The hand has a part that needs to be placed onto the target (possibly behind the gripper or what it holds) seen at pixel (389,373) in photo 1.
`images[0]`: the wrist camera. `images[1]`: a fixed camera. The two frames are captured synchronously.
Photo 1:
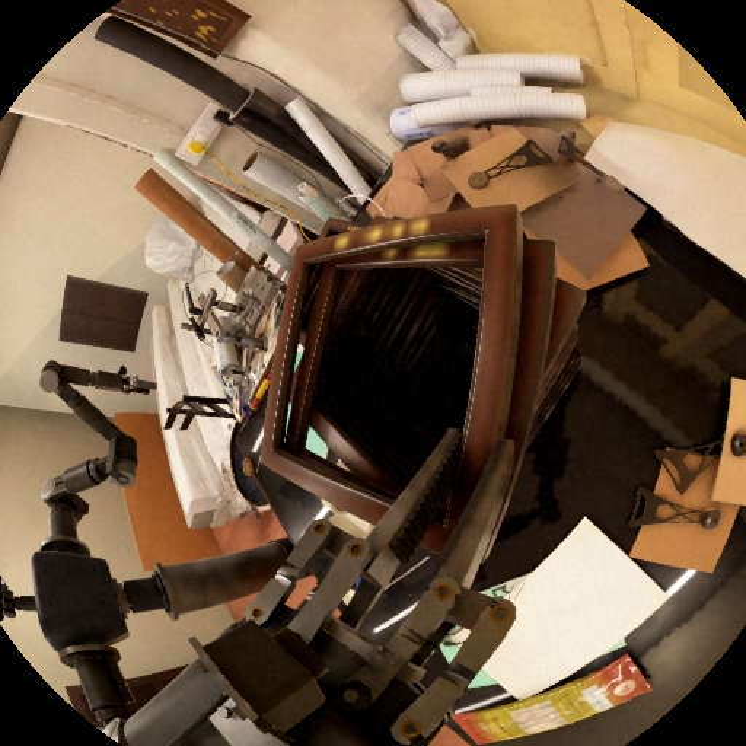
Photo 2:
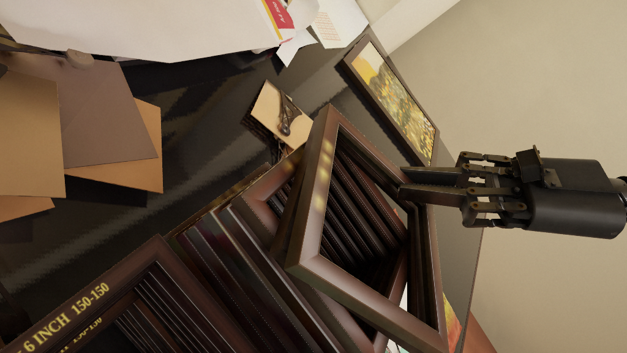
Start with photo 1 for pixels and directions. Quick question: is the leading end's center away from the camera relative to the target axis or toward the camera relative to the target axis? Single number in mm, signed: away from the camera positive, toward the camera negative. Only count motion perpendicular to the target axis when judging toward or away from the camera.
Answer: 11
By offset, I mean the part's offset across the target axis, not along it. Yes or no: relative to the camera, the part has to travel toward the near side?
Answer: Yes
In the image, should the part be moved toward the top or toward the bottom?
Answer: Bottom
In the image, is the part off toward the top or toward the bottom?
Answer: Top
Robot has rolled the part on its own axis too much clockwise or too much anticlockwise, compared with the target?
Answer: anticlockwise
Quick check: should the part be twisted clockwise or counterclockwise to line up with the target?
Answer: clockwise
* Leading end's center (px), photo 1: (371,365)
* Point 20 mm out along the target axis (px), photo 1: (369,369)
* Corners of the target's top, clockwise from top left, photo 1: (327,249), (555,239), (480,566), (281,458)
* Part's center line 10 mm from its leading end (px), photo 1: (361,362)
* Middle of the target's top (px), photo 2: (372,222)
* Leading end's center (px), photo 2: (373,227)
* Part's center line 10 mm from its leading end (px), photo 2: (382,224)
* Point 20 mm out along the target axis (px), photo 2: (388,215)
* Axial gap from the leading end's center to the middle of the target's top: 5 mm
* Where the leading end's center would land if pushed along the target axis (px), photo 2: (369,229)
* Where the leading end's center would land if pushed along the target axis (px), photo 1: (376,366)
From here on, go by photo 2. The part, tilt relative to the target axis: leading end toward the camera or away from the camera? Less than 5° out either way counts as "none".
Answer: none
